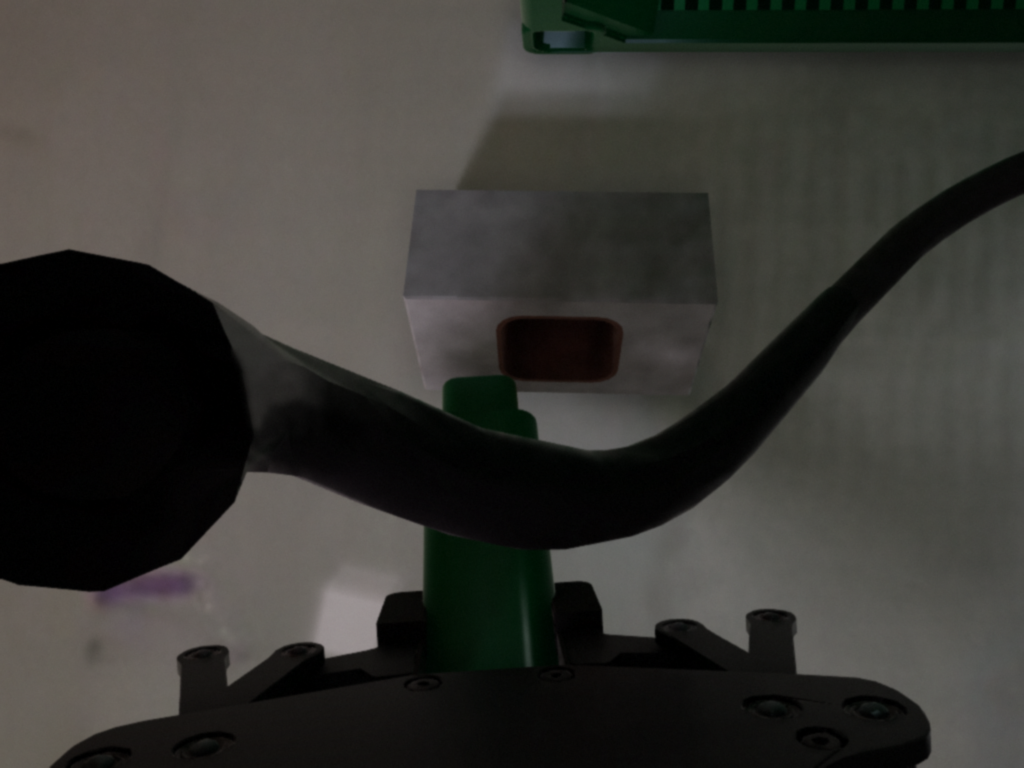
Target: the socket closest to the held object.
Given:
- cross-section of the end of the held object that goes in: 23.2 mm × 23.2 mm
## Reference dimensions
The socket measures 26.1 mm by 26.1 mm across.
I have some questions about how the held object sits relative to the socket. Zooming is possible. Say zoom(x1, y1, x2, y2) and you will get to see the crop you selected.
zoom(190, 138, 820, 768)
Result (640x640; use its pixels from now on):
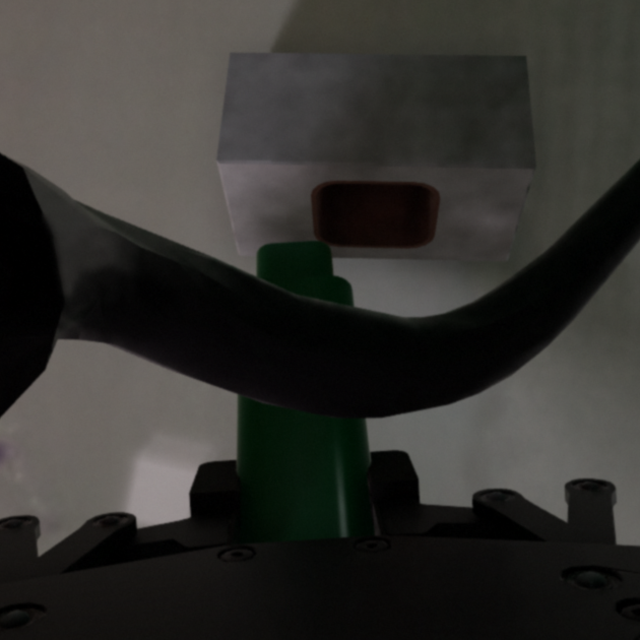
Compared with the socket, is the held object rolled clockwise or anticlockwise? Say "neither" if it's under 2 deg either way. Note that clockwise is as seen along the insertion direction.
neither
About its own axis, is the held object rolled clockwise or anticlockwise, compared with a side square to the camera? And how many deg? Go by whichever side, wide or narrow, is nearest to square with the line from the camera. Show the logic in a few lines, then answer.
Across its leading end, its midline runs from (257, 268) to (331, 263)
Square to the camera, that would run from (257, 267) to (331, 264)
So it's rolled about 1° anticlockwise
=> 1 deg anticlockwise
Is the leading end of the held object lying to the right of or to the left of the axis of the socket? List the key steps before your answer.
Leading end at (294, 265), socket at (374, 216)
Gap along the axis ≈ 13.6 mm
Pushed straight in, it lands at (298, 213)
Its miss has a component of 76.5 px to the left
Scale that way ≈ 4.42 px/mm
Offset = 76.5 / 4.42 = 17.3 mm
=> left
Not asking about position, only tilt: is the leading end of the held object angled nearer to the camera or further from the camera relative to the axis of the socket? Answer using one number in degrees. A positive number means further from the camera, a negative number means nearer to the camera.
15
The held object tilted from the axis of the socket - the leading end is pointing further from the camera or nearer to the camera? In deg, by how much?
15 deg further
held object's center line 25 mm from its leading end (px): (299, 357)
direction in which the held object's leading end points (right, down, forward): [-0.06, -0.71, 0.70]
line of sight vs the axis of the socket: 58 deg
